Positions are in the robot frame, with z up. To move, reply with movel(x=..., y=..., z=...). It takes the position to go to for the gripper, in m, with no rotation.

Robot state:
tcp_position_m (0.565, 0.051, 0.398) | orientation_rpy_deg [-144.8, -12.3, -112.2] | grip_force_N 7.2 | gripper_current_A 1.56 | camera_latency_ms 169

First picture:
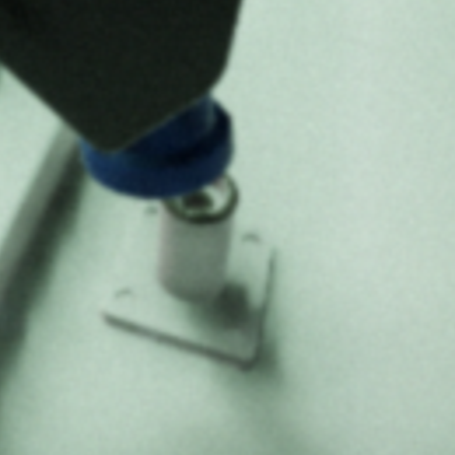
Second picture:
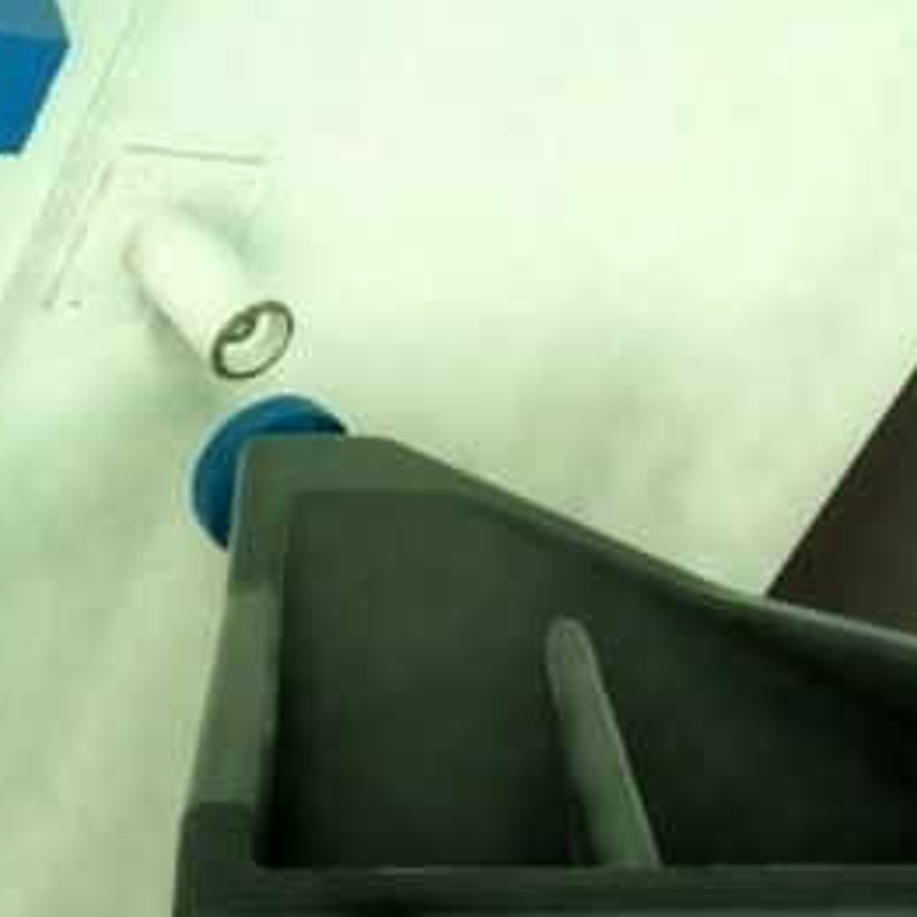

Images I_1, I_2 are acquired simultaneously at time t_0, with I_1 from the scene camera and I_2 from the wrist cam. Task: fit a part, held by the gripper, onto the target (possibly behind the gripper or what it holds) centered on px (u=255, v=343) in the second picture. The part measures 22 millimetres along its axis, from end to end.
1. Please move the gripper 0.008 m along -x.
movel(x=0.557, y=0.051, z=0.398)
